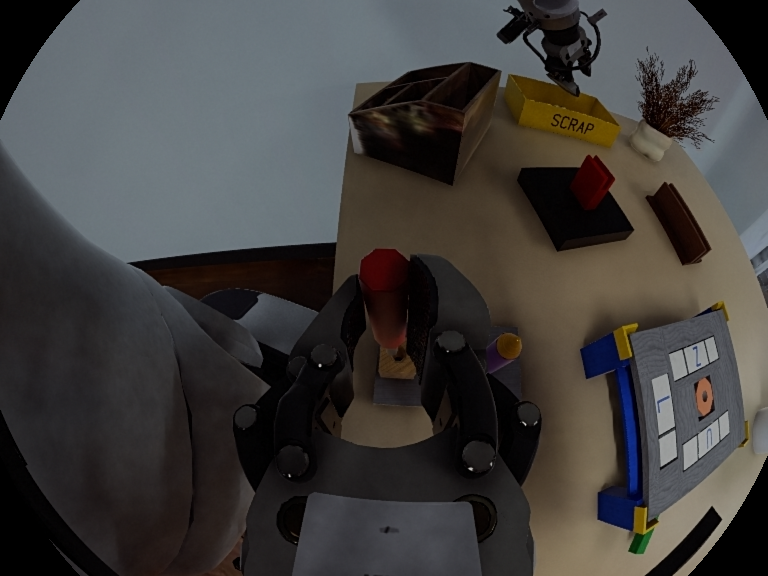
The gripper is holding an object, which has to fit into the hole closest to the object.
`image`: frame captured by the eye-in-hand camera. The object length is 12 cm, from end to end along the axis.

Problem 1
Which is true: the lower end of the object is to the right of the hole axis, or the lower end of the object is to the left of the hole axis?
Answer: left
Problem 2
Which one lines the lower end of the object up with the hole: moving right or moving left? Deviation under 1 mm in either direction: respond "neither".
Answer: right
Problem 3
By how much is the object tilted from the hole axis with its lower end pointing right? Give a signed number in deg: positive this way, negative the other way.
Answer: 0
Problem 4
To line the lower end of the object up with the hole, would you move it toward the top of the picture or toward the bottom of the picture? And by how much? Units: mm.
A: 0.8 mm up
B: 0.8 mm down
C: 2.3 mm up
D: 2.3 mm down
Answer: C
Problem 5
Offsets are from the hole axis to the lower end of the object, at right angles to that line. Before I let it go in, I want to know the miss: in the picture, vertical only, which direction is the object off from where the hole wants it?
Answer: Down
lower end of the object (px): [391, 350]
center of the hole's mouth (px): [398, 354]
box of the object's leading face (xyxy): [386, 344, 397, 355]
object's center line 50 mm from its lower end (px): [389, 329]
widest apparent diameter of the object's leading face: 12 px
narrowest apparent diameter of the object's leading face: 11 px
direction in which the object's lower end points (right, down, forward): [0.05, 0.44, 0.90]
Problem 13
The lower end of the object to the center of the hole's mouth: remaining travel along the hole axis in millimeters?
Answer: Can't tell exactly from nearly end-on: probably 16 to 40 mm. A look from the side would settle it.
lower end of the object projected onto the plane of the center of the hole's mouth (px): [392, 357]
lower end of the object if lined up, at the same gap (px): [398, 347]
